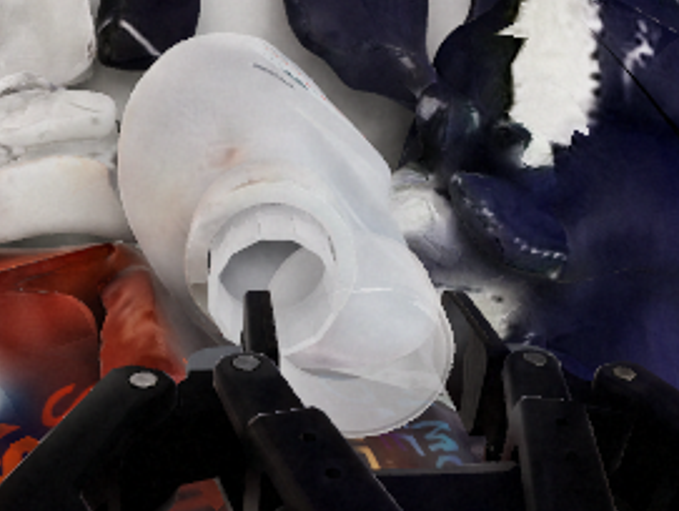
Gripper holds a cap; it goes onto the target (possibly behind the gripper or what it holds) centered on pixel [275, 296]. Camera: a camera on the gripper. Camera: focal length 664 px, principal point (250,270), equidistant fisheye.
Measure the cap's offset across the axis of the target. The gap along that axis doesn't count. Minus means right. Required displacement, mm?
19.3 mm
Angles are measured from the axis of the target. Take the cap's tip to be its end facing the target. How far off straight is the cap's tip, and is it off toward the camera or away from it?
6°, toward the camera
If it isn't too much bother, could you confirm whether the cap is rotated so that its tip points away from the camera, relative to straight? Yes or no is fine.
No
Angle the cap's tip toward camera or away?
away
